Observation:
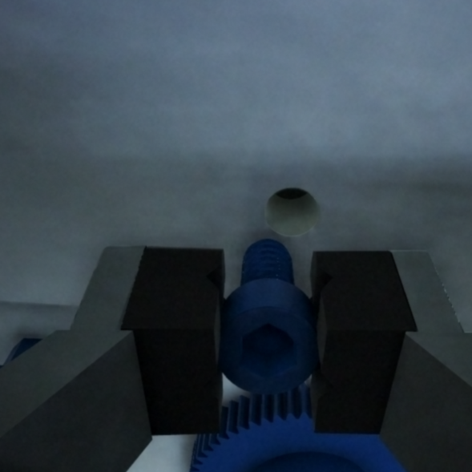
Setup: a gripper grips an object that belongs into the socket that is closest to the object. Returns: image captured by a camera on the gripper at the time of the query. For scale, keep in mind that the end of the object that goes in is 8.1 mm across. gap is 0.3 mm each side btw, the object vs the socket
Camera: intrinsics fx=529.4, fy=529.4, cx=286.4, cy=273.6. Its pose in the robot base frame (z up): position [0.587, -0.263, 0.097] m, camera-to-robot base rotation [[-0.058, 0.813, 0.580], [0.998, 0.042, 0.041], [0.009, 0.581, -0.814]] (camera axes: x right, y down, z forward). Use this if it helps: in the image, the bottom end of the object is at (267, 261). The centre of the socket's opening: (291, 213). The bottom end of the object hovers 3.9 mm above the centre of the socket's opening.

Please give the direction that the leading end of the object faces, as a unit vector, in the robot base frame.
[0.19, -0.02, -0.98]
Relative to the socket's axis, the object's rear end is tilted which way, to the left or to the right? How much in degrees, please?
Right, 1°
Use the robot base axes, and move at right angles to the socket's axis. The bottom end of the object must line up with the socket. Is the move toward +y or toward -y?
+y
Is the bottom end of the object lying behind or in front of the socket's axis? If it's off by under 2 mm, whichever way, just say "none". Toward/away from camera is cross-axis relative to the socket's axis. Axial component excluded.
Behind
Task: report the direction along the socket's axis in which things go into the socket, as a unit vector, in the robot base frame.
[0.00, 0.00, -1.00]
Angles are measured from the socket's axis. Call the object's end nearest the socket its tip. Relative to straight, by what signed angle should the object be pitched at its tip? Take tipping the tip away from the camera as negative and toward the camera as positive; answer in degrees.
+11°
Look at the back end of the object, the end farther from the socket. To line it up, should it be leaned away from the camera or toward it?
Away
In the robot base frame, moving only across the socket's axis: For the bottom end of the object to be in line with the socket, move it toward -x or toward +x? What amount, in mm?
-x, 7 mm
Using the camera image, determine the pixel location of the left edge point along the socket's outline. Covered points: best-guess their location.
(264, 213)
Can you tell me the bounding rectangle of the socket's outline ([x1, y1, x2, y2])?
[265, 188, 318, 236]
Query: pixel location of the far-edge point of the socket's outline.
(291, 236)
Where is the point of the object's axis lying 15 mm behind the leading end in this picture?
(267, 303)
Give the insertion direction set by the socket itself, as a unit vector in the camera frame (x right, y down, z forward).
[-0.01, -0.58, 0.81]
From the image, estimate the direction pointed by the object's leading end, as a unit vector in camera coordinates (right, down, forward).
[-0.04, -0.41, 0.91]
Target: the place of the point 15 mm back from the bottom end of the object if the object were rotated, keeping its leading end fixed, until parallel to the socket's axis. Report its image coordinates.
(265, 320)
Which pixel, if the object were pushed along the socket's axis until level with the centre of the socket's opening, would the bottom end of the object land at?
(267, 249)
